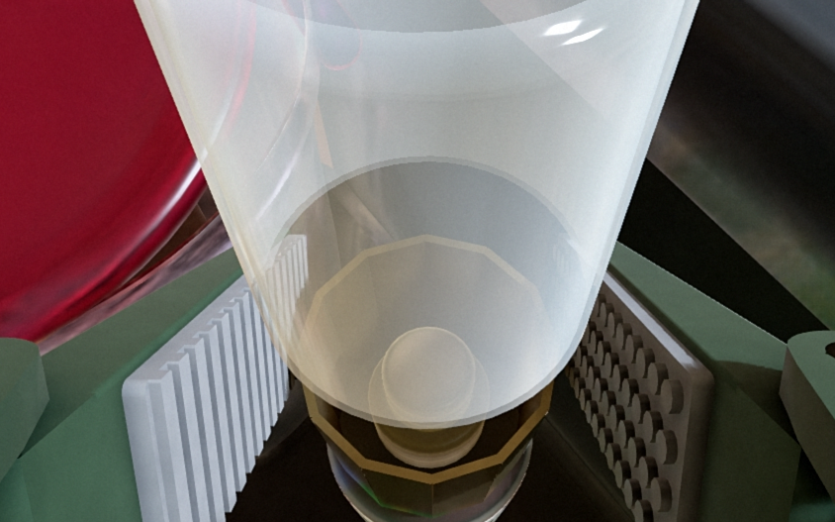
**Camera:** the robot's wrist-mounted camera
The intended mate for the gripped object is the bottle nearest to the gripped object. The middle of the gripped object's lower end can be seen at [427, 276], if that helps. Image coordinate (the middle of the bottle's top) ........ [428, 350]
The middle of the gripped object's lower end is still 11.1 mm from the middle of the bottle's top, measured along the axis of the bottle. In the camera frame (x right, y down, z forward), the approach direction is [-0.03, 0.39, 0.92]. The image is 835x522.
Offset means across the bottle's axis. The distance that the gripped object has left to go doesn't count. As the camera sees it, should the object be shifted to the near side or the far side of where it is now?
the near side
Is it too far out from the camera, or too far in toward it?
Too far out from the camera, 7 mm.
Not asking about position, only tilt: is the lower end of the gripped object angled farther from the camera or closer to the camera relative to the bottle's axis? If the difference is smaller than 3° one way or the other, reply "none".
closer
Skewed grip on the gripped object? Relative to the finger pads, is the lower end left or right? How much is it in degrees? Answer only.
0°
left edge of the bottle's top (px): [296, 351]
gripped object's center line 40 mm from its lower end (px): [421, 29]
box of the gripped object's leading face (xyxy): [261, 157, 591, 429]
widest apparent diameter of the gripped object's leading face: 329 px
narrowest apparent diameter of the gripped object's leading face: 271 px
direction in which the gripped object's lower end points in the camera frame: [-0.02, 0.52, 0.85]
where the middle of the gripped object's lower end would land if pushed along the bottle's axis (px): [427, 307]
